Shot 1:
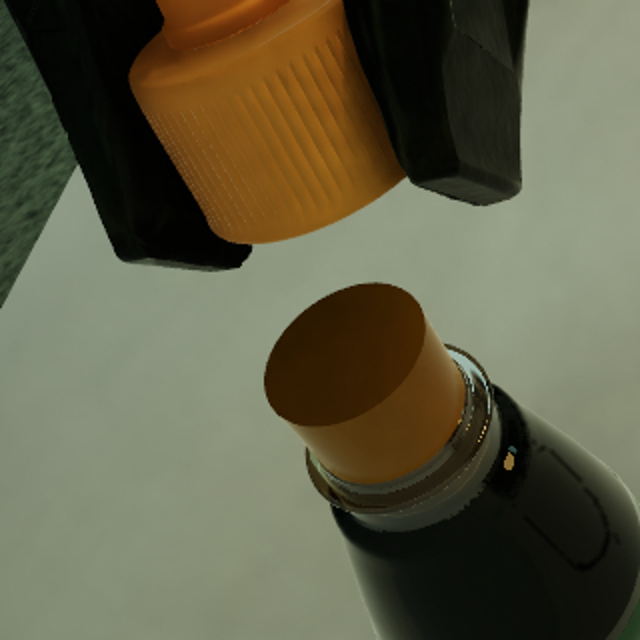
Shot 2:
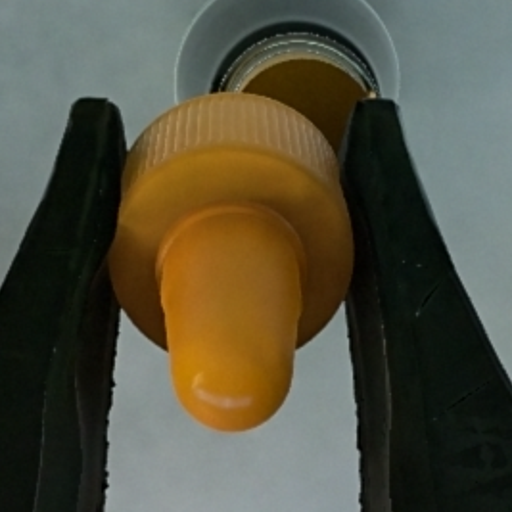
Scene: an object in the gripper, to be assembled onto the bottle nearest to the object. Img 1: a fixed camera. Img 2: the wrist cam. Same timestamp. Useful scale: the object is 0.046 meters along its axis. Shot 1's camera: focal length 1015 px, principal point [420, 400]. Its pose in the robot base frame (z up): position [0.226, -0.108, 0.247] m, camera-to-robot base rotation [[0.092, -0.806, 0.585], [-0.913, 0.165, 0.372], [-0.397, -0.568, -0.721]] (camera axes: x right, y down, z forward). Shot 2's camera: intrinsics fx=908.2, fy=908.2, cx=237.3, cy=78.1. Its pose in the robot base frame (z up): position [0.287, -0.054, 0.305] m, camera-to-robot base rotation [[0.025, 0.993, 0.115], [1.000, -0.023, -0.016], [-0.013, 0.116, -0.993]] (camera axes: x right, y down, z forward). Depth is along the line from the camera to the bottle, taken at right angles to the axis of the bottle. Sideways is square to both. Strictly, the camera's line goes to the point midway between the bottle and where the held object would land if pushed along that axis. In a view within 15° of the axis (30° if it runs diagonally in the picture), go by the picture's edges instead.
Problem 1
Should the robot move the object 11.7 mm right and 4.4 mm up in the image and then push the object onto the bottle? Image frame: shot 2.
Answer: No. Tilt the object's tail end 10° up in the image, pivoting on its leading end. Then make that move, and guide it straight on.
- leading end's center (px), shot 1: [327, 162]
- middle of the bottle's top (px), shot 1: [343, 351]
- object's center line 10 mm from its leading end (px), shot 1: [287, 88]
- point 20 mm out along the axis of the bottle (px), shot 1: [271, 256]
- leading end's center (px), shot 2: [230, 198]
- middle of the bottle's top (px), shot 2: [302, 132]
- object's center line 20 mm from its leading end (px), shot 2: [232, 267]
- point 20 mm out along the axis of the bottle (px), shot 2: [310, 155]
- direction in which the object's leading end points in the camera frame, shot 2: [-0.02, -0.28, 0.96]
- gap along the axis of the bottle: 28.5 mm
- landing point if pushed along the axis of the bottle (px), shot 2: [234, 157]
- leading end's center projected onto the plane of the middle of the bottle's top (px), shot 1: [422, 313]

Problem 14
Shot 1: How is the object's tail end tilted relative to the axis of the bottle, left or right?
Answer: right
